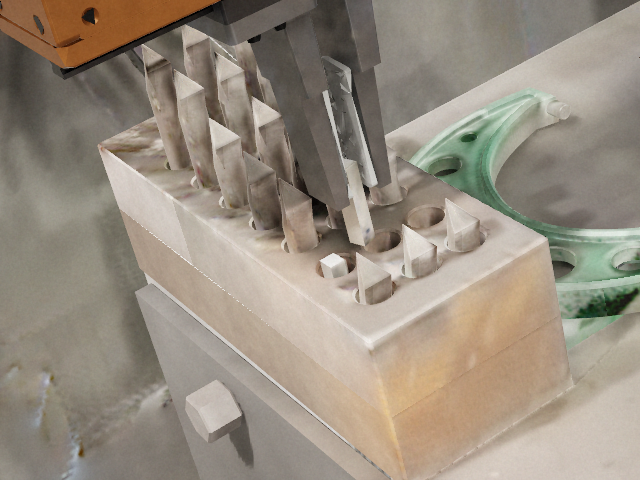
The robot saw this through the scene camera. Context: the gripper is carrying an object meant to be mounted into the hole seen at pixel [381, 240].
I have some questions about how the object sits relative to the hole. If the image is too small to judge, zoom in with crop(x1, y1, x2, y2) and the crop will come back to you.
crop(310, 170, 460, 320)
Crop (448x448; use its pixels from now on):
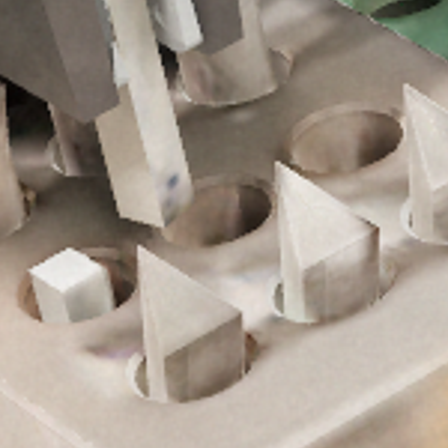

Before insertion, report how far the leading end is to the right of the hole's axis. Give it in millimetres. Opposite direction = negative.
-5.2

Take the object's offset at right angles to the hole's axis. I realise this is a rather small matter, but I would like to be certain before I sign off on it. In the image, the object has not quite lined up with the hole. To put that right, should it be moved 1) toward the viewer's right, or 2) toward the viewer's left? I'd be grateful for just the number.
1

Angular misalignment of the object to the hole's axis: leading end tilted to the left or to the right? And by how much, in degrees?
right, 0.2°

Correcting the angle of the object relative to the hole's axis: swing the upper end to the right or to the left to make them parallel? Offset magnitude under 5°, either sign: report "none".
none

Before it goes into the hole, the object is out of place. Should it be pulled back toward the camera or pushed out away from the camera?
Pushed out
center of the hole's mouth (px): [214, 210]
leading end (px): [160, 206]
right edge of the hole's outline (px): [272, 196]
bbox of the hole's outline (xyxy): [157, 177, 271, 243]
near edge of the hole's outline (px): [222, 241]
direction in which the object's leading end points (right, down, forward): [0.23, 0.84, 0.50]

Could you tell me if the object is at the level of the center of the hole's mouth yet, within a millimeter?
no
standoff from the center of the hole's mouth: 3.9 mm
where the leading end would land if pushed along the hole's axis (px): [168, 238]
